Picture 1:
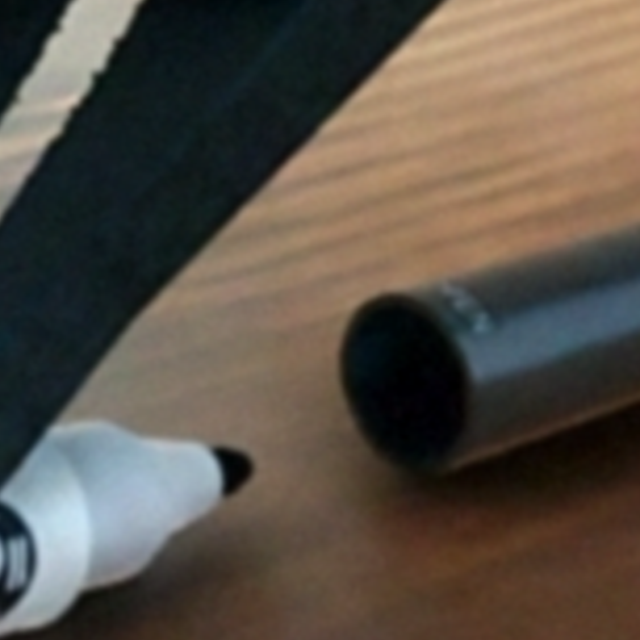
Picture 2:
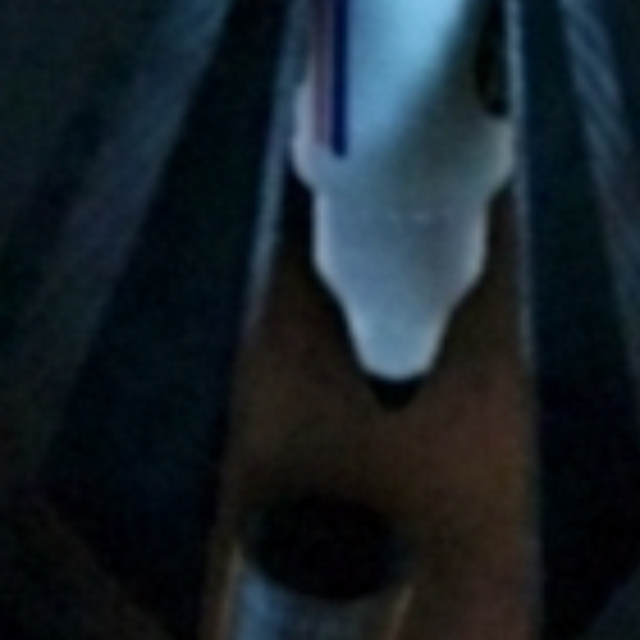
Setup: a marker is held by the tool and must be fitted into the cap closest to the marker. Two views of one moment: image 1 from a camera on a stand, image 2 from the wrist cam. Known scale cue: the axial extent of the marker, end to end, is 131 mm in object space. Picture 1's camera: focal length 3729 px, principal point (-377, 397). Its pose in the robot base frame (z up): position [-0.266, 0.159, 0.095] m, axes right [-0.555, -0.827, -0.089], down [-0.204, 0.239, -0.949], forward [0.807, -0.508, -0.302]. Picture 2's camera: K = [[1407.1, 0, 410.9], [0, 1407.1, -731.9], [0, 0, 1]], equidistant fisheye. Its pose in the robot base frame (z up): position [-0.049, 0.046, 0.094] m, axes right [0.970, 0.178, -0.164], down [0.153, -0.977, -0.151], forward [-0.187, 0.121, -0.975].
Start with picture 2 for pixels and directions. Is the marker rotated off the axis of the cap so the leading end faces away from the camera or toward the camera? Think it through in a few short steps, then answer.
If it were straight, the marker would be seen about 51° from end-on
It's seen about 45° from end-on
Its tail end leans 51 - 45 = 6° toward the camera, so its leading end points away from the camera
So: Away

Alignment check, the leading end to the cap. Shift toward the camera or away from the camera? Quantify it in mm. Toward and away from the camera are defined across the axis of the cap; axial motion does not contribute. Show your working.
Picture 2: leading end at (394, 408), cap at (328, 546)
Picture 1: leading end at (247, 465), cap at (406, 384)
Let g be the gap along the axis, d the offset away from picture 2's camera, and s the offset to the right in picture 2
s ≈ 2.4 mm
In picture 2 it looks 13.4 mm out along the axis: 0.71 g + 0.7 d - 0.01 s = 13.4
In picture 1 it looks 2.2 mm across the axis (down is positive): 0.93 d - 0.37 s = 2.2
Solving: g = 15.6 mm, d = 3.3 mm
So: Toward, 3.3 mm

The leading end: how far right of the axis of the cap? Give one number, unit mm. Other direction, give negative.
2.4

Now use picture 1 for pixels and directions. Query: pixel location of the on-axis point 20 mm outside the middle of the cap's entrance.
(224, 443)

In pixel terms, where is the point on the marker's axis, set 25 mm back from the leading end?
(35, 517)

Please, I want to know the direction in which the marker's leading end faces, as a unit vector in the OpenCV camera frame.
[0.75, -0.15, 0.64]

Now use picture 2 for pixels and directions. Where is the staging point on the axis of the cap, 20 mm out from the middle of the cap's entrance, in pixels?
(368, 387)

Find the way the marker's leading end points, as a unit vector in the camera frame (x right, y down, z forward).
[-0.03, 1.00, -0.03]

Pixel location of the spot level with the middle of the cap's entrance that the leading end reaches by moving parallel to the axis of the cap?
(362, 528)

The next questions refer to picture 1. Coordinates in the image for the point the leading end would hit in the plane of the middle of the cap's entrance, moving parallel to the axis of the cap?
(387, 418)

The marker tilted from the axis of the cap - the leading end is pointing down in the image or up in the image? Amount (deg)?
Down, 3°

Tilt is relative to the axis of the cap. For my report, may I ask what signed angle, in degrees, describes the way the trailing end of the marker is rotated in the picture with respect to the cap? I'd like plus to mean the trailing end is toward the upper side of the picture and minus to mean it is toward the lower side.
+3°

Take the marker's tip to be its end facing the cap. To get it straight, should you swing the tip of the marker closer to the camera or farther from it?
closer
